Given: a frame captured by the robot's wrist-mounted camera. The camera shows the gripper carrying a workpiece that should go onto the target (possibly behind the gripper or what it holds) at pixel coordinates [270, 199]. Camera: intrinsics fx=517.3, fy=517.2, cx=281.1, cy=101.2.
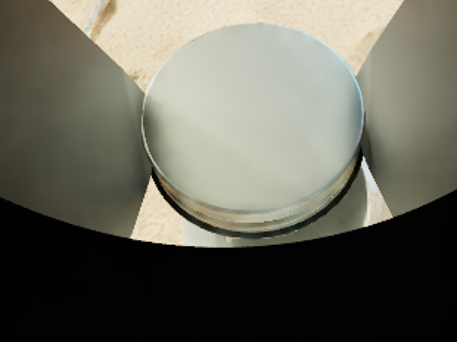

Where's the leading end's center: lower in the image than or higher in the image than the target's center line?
Higher

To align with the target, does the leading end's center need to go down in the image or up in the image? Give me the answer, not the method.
Down

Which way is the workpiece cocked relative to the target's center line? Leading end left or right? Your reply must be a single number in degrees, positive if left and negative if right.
15

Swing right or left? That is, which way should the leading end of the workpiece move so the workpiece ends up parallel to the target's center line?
Right
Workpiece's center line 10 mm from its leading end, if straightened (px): (238, 109)
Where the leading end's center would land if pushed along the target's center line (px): (264, 146)
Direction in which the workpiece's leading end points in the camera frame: [0.01, 0.54, 0.84]
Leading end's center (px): (255, 133)

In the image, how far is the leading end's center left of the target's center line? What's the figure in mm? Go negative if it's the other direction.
1

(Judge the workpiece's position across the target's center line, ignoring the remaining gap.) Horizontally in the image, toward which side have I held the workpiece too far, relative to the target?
The left.
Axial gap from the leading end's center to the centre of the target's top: 6 mm
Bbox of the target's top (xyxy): [181, 115, 367, 301]
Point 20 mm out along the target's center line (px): (235, 158)
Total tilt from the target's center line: 16°
